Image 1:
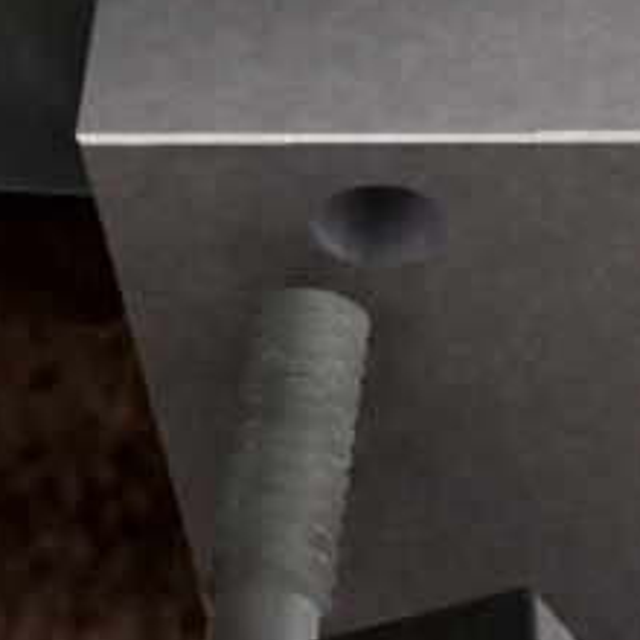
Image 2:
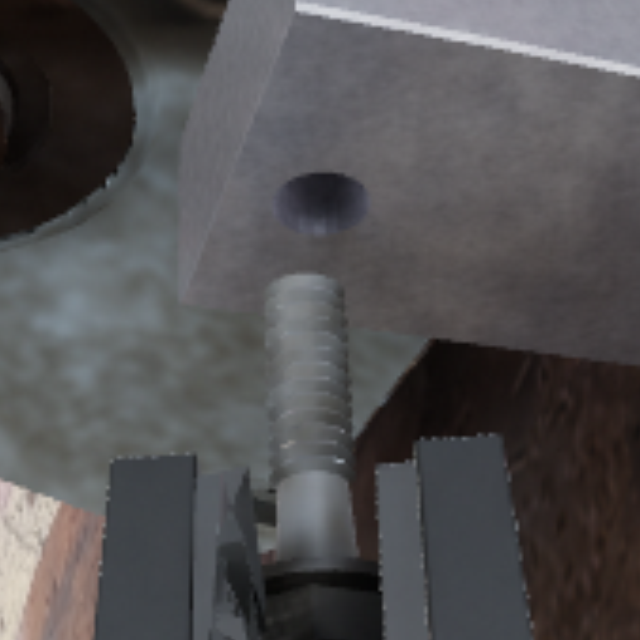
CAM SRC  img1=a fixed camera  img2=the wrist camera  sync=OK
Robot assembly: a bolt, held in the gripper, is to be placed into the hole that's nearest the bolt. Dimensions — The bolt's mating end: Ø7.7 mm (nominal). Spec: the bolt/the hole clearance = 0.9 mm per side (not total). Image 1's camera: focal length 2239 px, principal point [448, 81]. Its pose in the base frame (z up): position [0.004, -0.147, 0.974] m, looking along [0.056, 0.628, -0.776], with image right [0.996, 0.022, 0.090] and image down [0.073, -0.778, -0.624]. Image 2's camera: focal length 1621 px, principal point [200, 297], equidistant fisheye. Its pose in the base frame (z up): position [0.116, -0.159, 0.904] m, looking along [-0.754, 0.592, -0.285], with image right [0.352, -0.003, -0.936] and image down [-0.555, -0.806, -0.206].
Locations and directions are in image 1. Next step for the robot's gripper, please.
Swing the bolt's back end 4° to the right, pivoting on its leading end. Move the bolt 4 mm to the right. Then guide it straight in.
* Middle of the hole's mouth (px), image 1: [382, 226]
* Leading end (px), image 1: [310, 320]
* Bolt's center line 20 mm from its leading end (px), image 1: [266, 608]
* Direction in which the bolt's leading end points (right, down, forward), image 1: [0.09, -0.79, 0.61]
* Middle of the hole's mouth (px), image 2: [320, 204]
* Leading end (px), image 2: [304, 295]
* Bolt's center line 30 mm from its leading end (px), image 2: [317, 591]
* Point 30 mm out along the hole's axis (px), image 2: [337, 476]
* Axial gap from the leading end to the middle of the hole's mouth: 8 mm
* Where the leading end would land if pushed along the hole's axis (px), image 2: [300, 230]
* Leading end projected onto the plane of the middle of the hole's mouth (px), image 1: [317, 220]
